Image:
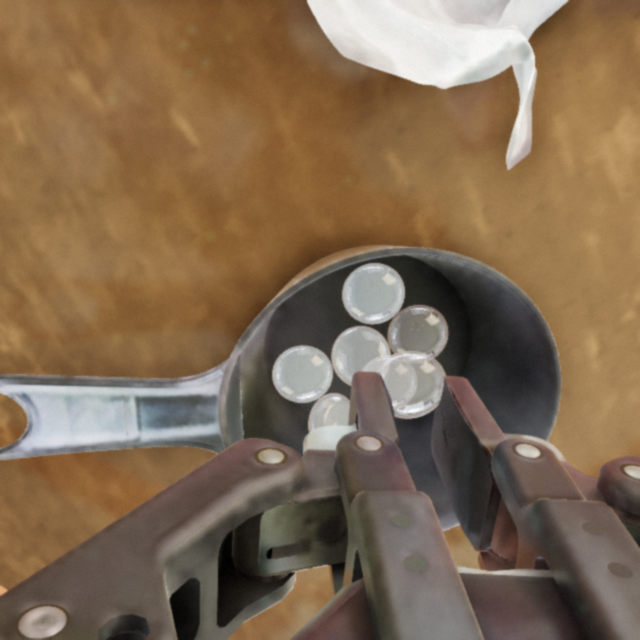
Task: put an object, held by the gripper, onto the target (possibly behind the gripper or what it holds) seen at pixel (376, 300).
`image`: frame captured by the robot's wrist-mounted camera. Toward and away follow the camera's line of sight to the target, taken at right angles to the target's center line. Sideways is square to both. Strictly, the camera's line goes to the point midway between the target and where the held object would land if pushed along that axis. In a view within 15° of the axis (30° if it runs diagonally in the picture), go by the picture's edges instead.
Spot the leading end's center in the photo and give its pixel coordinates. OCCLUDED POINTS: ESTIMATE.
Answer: (406, 377)
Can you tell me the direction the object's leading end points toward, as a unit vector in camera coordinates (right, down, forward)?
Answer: [-0.01, -0.51, 0.86]
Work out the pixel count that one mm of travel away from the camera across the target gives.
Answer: 3.1
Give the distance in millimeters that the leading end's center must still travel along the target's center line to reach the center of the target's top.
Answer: 33 mm
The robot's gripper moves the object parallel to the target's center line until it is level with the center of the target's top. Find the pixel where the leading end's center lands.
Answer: (383, 329)
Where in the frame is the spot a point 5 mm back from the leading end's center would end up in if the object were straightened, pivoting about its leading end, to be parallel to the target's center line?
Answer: (411, 386)
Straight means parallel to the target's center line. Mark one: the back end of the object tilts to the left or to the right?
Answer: left
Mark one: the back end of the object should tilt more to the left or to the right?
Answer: right
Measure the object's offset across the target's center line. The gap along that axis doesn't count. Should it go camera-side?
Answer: Yes.
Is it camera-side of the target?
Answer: No.
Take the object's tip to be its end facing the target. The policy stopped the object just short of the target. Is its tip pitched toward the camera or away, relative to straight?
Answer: Its tip is pitched toward the camera.
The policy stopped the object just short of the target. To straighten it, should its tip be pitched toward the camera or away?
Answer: Its tip should be pitched away from the camera.
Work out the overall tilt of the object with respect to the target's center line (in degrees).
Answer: 10.4
